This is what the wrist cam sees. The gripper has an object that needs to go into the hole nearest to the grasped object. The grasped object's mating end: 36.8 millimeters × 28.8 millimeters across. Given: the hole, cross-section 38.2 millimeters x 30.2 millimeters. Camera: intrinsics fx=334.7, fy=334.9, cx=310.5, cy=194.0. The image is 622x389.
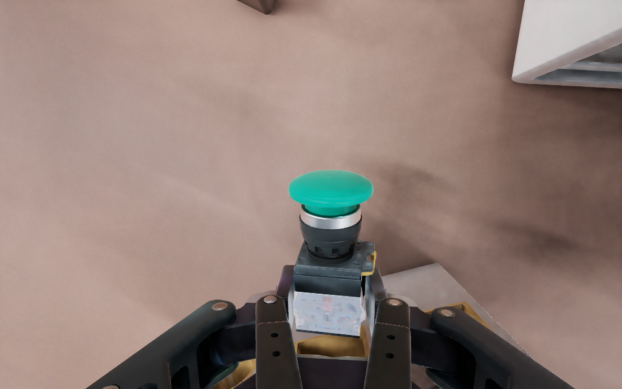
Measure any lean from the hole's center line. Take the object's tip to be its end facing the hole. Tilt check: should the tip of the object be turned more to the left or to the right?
right
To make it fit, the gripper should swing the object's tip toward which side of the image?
Right
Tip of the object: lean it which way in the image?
Right
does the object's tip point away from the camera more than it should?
yes
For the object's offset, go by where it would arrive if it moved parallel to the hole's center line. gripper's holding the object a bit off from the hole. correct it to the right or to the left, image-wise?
to the left
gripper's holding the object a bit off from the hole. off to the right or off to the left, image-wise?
to the right
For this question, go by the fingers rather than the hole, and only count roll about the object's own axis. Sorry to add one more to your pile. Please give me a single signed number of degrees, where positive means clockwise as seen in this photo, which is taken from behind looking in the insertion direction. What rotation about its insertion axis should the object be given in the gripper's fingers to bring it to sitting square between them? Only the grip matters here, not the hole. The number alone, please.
-7
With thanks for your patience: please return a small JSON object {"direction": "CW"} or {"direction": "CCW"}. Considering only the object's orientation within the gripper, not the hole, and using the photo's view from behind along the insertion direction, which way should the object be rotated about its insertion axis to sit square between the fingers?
{"direction": "CCW"}
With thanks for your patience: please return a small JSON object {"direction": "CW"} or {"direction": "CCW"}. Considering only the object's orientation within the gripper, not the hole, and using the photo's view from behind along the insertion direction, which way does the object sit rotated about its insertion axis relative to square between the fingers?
{"direction": "CW"}
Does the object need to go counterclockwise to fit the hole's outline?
Yes
